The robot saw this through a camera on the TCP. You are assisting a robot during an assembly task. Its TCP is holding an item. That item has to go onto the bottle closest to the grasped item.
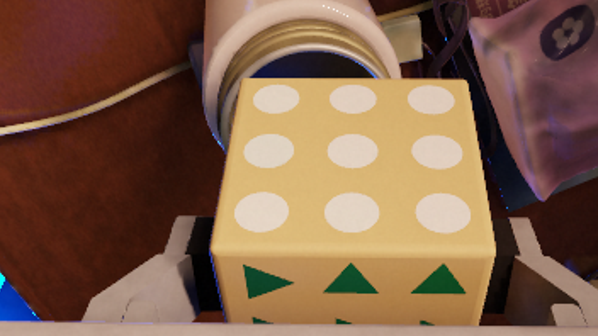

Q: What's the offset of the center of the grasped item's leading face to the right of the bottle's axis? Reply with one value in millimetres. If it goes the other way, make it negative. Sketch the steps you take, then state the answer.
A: Leading end at (352,159), bottle at (311,130)
Gap along the axis ≈ 18.5 mm
Pushed straight on, it lands at (342,128)
Its miss has a component of 30.6 px to the right
Scale that way ≈ 3.31 px/mm
Offset = 30.6 / 3.31 = 9.2 mm
Answer: 9.2

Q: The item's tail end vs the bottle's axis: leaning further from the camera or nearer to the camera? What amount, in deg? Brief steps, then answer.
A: Leading end at (352,159)
50 mm back along its center line: (350,305)
If it were straight, that would be at (387,273)
The difference has a component of 26.2 px further from the camera
At about 3.21 px/mm, that's 26.2 / 3.21 = 8.2 mm
Its tail end leans asin(8.2 / 50) = 9° that way, so its leading end points nearer to the camera
Answer: further, 9°

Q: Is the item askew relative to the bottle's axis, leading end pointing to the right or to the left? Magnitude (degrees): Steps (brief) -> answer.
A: Leading end at (352,159)
50 mm back along its center line: (350,305)
If it were straight, that would be at (387,273)
The difference has a component of 43.2 px to the left
At about 4.37 px/mm, that's 43.2 / 4.37 = 9.9 mm
Its tail end leans asin(9.9 / 50) = 11° that way, so its leading end points to the right
Answer: right, 11°

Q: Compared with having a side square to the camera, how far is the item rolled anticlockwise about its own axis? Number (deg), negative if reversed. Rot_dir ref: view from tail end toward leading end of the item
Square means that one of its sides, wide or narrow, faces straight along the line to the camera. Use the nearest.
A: 0
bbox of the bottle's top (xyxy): [220, 45, 399, 204]
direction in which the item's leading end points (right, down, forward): [0.03, -0.75, 0.66]
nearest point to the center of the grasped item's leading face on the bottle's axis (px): (318,162)
